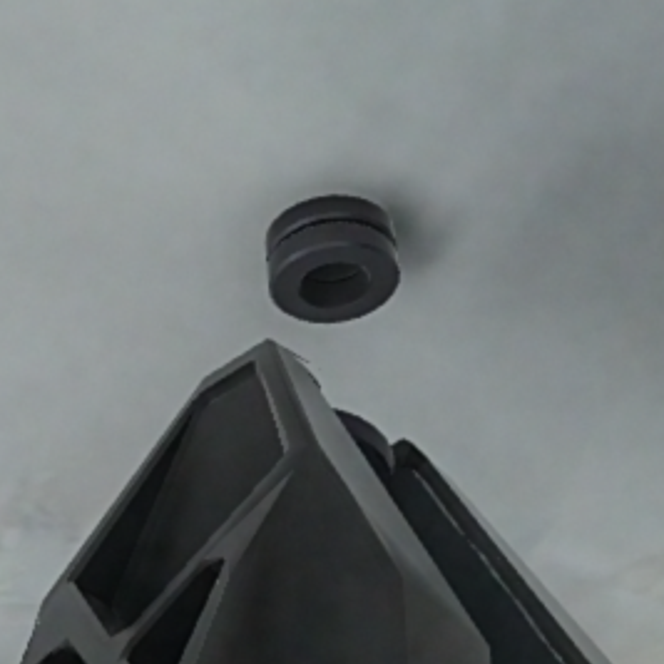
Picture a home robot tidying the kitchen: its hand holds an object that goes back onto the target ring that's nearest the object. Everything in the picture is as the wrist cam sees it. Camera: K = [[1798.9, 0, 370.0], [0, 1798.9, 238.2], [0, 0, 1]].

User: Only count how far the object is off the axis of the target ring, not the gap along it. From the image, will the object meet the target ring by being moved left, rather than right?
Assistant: No
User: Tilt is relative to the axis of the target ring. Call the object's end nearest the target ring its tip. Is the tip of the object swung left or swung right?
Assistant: It's swung right.
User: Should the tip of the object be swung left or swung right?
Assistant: It should be swung left.
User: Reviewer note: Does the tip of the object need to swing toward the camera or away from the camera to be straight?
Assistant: The tip needs to swing 9° toward the camera.
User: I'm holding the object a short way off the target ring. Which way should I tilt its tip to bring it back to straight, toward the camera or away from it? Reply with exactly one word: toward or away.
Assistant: toward
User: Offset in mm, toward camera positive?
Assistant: 3 mm
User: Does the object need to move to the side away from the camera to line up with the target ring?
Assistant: Yes
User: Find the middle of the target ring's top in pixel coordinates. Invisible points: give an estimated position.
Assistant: [334, 286]
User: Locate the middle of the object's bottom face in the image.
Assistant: [320, 452]
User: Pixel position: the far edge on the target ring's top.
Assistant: [340, 325]
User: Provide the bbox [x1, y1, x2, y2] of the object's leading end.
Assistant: [247, 403, 394, 499]
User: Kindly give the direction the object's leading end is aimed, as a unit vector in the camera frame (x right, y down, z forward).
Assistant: [0.06, -0.68, 0.73]
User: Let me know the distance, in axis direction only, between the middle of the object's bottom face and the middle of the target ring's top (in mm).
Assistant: 16 mm
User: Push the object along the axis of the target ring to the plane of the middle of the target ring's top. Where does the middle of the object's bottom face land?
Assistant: [295, 264]
